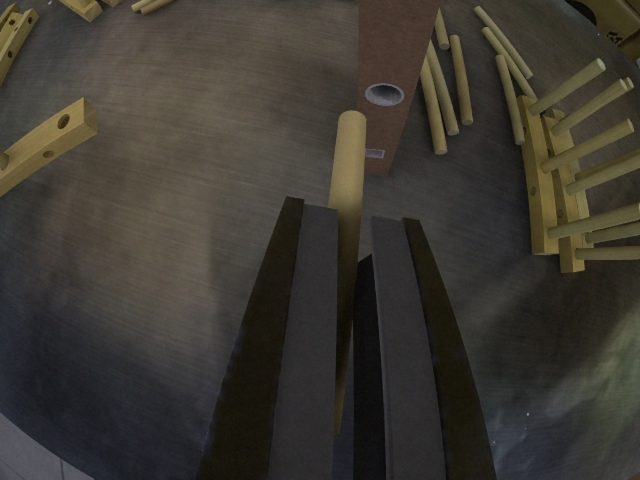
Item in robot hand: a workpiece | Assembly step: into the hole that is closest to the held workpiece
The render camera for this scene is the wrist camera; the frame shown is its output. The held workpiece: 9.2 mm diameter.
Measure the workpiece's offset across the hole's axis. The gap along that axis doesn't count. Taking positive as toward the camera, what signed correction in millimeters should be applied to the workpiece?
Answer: -7 mm
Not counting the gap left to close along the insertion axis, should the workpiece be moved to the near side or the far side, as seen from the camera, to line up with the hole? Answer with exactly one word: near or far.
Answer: far
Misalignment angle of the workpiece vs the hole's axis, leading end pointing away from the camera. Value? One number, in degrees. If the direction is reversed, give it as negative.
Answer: +14
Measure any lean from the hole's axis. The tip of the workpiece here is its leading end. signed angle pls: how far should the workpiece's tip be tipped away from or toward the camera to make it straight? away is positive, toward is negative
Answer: -14°
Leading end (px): (352, 119)
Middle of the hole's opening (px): (384, 95)
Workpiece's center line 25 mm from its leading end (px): (347, 179)
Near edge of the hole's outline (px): (385, 85)
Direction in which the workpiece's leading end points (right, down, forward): [0.12, -0.92, 0.38]
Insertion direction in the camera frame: [0.12, -0.98, 0.14]
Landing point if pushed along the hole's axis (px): (355, 82)
